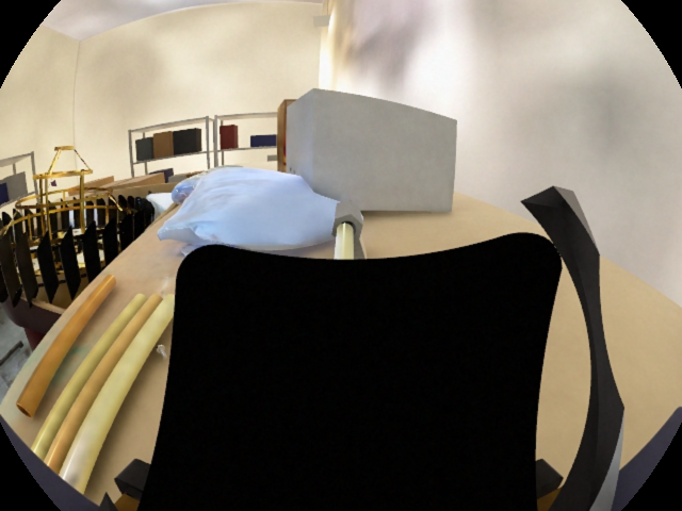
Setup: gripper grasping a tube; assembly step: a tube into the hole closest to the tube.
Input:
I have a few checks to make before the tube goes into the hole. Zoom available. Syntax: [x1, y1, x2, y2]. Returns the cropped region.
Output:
[280, 170, 390, 280]
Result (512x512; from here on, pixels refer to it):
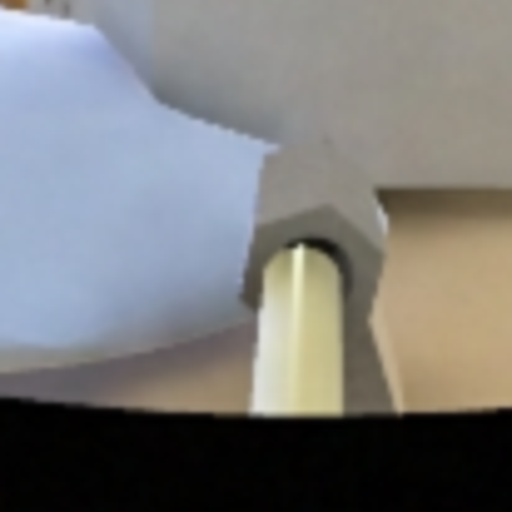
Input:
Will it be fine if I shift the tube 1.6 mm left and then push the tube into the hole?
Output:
Not yet. That move goes the wrong way. Tilt the tube's rear end 9 degrees toward the camera, pivoting on its leading end. Shift the tube 1.6 mm right. Then push it straight in.
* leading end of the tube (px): (302, 281)
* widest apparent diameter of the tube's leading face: 76 px
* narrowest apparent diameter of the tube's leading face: 67 px
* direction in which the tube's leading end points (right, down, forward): [0.03, -0.55, 0.83]
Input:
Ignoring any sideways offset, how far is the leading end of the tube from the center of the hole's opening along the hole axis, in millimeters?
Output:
Unclear at this size: probably 0 to 12 mm. A closer look would help.
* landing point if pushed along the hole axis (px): (302, 277)
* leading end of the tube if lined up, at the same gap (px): (311, 281)
